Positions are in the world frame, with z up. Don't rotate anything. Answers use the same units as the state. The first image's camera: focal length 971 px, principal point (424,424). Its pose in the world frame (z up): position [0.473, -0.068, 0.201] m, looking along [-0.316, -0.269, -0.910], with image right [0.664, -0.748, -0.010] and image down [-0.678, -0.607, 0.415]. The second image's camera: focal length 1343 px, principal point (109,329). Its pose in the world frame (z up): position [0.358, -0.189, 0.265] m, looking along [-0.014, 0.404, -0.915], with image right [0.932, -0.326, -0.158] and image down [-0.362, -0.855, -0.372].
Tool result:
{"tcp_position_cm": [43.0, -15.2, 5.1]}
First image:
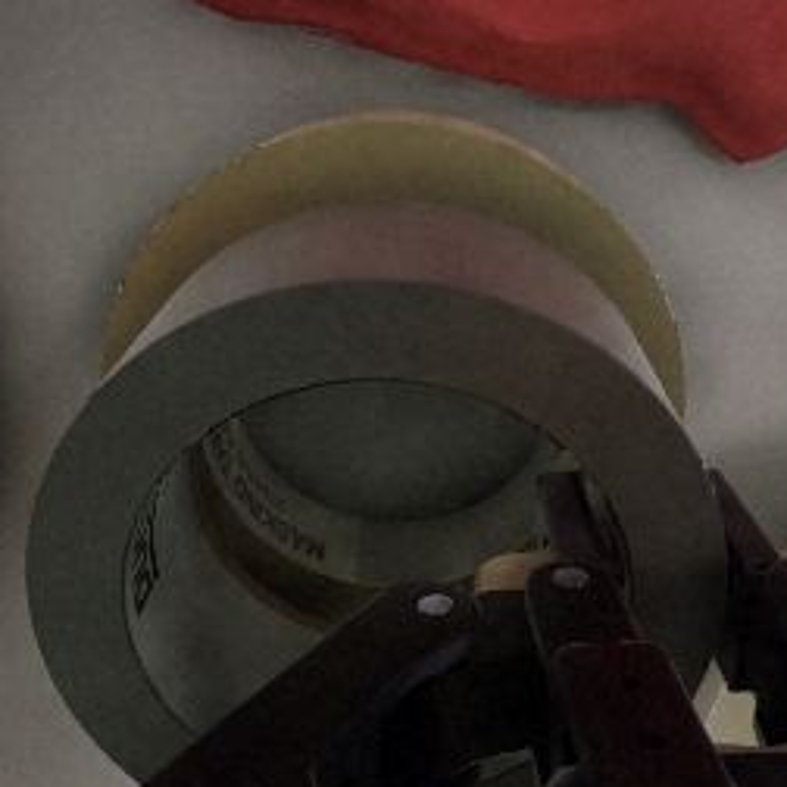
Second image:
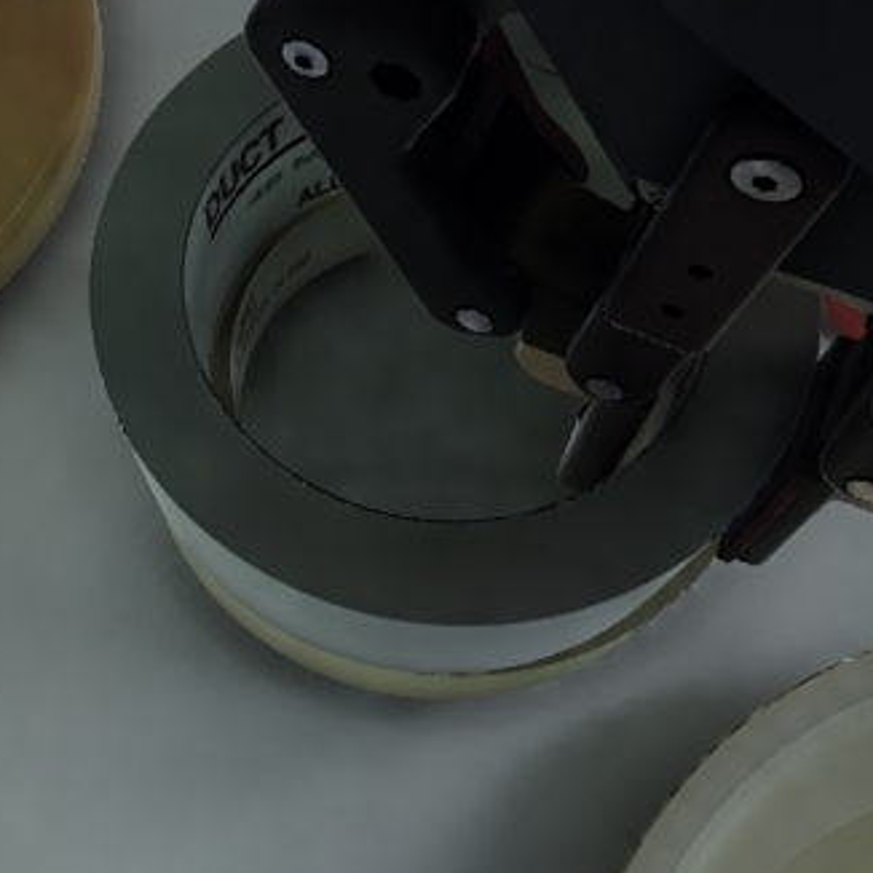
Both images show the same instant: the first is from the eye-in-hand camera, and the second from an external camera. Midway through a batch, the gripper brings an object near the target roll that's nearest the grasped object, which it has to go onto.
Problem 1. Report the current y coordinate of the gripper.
-15.2 cm
